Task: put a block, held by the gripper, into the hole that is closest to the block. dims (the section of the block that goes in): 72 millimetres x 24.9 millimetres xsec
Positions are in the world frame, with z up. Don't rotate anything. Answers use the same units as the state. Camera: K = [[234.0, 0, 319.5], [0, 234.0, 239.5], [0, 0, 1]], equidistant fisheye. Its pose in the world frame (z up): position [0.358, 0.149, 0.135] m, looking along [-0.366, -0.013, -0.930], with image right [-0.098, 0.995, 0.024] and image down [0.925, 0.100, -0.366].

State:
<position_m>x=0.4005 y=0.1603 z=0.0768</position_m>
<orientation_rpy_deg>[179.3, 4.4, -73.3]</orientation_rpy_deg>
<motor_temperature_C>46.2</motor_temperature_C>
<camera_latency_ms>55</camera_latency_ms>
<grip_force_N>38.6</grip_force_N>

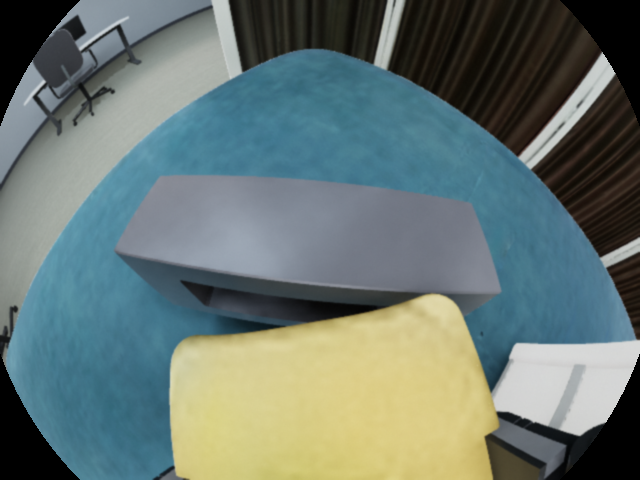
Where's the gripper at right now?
x=0.4005 y=0.1603 z=0.0768
